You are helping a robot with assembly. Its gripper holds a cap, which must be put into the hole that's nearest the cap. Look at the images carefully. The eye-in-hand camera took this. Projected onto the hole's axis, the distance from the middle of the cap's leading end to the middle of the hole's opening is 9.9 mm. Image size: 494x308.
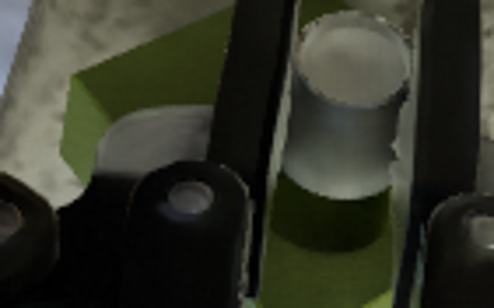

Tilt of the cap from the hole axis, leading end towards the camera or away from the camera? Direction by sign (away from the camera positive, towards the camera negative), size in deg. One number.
+7
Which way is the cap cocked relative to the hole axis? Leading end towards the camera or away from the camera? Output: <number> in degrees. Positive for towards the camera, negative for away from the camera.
-7
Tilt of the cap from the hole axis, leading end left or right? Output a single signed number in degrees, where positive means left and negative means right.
-7
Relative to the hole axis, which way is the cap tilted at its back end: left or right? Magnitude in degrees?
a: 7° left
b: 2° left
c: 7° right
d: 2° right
a
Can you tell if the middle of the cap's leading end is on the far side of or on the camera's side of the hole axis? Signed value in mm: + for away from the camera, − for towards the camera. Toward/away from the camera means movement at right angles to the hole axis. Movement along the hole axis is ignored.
+1
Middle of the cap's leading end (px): (342, 142)
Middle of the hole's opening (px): (322, 190)
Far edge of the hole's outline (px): (342, 136)
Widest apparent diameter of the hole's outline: 152 px
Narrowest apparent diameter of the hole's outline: 118 px
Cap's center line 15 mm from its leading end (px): (351, 73)
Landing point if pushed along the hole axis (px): (325, 187)
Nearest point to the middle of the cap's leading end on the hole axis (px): (338, 146)
